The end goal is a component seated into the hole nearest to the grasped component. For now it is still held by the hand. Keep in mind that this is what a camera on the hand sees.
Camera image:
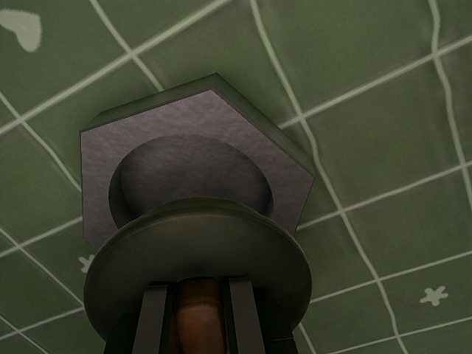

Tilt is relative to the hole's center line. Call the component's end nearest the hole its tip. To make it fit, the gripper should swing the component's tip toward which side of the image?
Right
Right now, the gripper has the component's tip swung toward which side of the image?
Left
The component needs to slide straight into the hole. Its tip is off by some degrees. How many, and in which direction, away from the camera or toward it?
2 degrees, away from the camera.
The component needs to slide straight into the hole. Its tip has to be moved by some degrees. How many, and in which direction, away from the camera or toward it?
2 degrees, toward the camera.
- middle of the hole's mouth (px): [191, 210]
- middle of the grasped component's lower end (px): [201, 265]
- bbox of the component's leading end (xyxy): [115, 195, 282, 320]
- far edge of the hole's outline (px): [180, 268]
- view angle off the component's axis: 44 deg
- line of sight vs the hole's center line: 37 deg
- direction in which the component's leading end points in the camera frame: [-0.10, -0.49, 0.87]
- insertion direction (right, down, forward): [0.03, -0.50, 0.87]
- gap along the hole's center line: 27.0 mm
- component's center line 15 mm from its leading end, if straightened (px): [194, 308]
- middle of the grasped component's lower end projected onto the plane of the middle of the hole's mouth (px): [210, 212]
